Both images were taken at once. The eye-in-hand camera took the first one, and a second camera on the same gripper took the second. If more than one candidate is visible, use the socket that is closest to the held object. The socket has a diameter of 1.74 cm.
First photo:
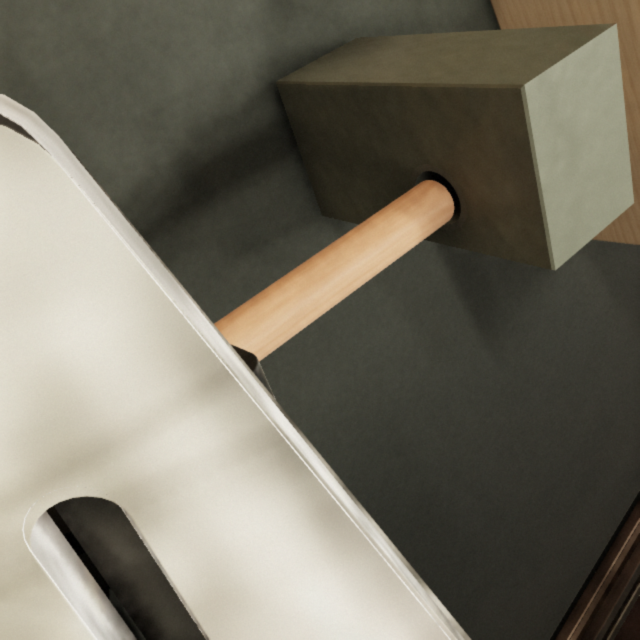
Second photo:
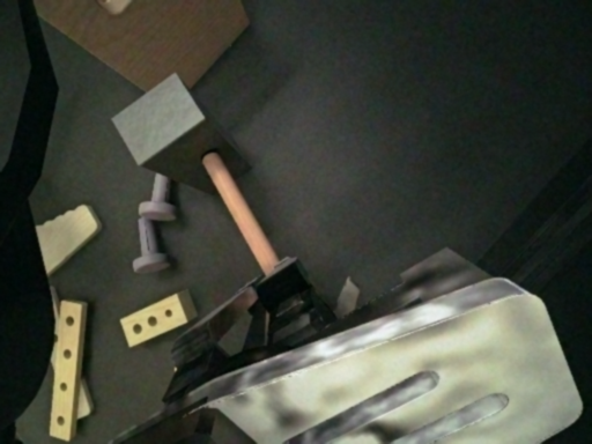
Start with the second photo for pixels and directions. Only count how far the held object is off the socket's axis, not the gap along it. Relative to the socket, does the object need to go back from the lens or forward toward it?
Back from the lens, 2.1 mm.
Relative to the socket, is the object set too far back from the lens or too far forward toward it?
Too far forward toward the lens, 2.1 mm.
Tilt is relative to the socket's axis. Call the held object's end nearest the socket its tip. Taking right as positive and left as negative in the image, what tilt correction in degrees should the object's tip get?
-2°
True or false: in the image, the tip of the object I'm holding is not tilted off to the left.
True
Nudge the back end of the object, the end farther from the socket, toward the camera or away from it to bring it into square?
Away from it
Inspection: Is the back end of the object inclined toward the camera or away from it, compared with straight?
The back end is inclined 3° toward the camera.
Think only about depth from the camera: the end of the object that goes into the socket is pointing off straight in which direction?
Away from the camera
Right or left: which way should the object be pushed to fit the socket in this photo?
It should be pushed to the right.
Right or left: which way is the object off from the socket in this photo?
It's off to the left.
